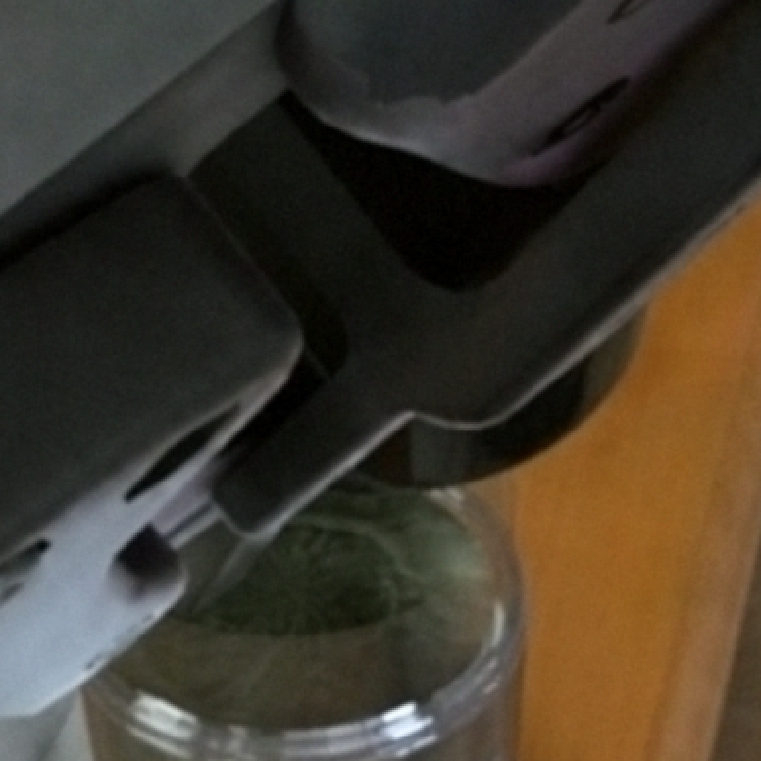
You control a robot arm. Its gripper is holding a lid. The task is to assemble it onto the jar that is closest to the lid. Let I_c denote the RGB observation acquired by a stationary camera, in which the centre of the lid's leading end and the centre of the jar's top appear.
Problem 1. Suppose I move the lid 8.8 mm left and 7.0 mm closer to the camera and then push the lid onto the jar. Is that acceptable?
Not yet. Swing the lid's back end 18° farther from the camera, pivoting on its bottom. Then make that move, and slide it straight on.

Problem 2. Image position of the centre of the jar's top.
(290, 489)

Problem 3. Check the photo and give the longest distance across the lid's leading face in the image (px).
531

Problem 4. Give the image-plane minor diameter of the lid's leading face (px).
427

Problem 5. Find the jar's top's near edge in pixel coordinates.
(292, 647)

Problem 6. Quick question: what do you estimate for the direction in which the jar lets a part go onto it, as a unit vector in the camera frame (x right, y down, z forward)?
[0.07, 0.65, 0.75]

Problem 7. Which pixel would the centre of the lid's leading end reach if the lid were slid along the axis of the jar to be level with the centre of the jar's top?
(385, 435)
